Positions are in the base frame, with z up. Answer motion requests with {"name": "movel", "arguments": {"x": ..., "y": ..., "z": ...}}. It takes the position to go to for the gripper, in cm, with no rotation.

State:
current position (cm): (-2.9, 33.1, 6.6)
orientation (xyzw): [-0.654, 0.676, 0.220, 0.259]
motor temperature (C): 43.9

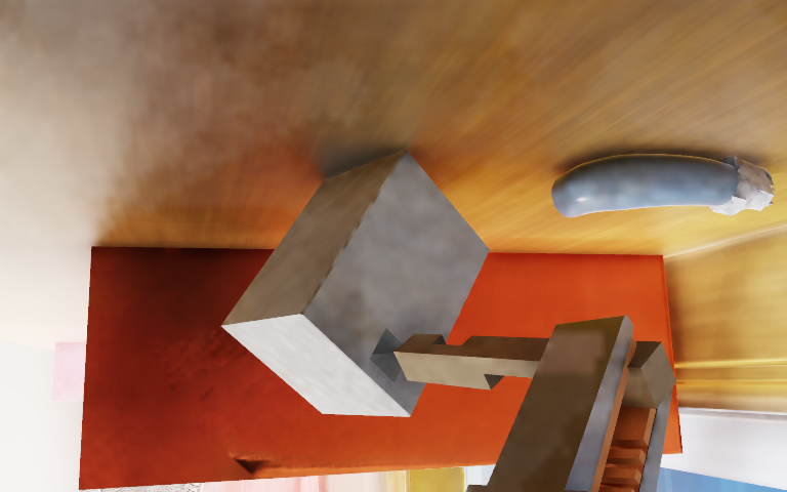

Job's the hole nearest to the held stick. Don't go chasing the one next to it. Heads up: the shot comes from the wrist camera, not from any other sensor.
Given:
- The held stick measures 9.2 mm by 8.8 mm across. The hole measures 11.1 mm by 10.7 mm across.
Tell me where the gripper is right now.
(-2.9, 33.1, 6.6)
